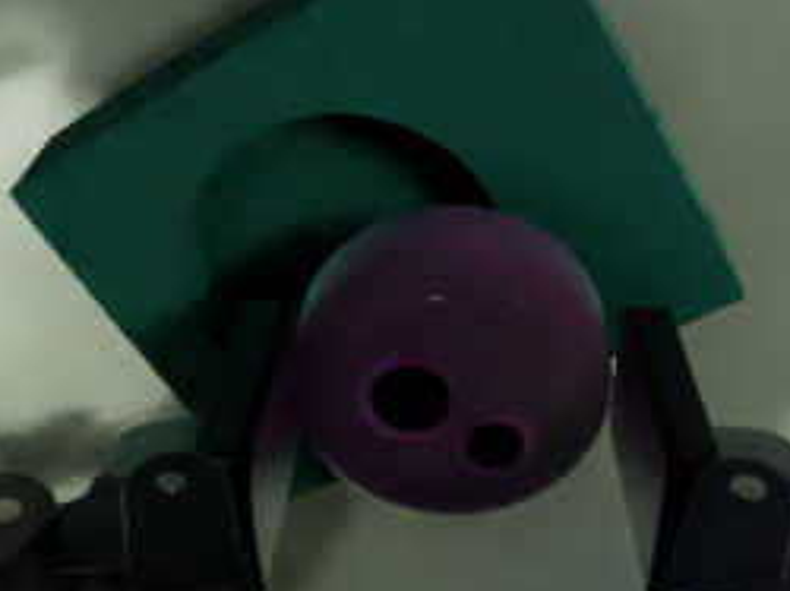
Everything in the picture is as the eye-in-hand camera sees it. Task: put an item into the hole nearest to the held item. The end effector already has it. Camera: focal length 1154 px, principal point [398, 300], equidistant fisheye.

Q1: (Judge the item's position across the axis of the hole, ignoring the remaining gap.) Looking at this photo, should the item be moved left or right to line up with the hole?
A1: It should be moved left.
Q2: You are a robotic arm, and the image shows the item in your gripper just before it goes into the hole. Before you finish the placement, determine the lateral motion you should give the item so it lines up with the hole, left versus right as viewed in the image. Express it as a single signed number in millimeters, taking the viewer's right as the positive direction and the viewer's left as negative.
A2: -17.3 mm
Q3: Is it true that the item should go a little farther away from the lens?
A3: No
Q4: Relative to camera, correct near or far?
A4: Near
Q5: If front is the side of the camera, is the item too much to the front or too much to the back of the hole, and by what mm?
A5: Too much to the back, 4.3 mm.
